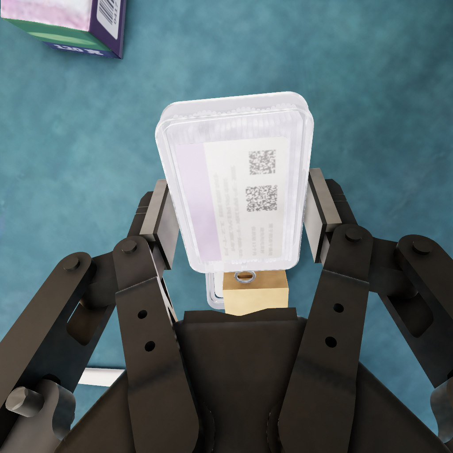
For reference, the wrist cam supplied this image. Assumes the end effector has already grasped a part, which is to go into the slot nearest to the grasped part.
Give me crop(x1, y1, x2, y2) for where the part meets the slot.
crop(200, 210, 300, 310)
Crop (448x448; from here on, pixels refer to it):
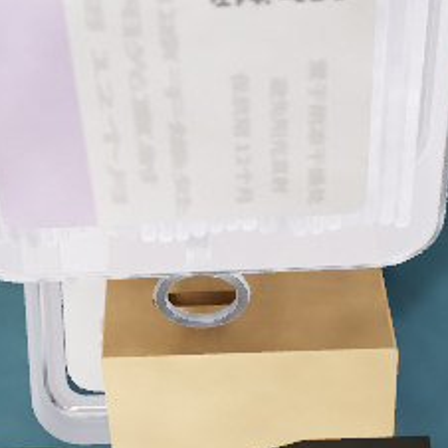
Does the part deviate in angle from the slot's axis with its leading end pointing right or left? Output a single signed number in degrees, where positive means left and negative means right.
-1
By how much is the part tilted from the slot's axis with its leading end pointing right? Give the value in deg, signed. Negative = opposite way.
+1
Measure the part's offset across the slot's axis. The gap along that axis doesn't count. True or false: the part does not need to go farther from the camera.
False
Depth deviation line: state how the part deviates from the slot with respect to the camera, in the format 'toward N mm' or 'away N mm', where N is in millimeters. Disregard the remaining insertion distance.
toward 6 mm
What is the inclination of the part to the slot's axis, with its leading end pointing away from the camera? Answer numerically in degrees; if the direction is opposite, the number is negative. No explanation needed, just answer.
+6
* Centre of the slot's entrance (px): (200, 298)
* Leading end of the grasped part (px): (204, 325)
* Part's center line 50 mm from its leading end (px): (180, 36)
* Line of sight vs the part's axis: 38 degrees
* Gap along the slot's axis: 1 mm
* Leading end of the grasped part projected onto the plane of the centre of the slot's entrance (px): (204, 331)
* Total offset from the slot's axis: 6 mm
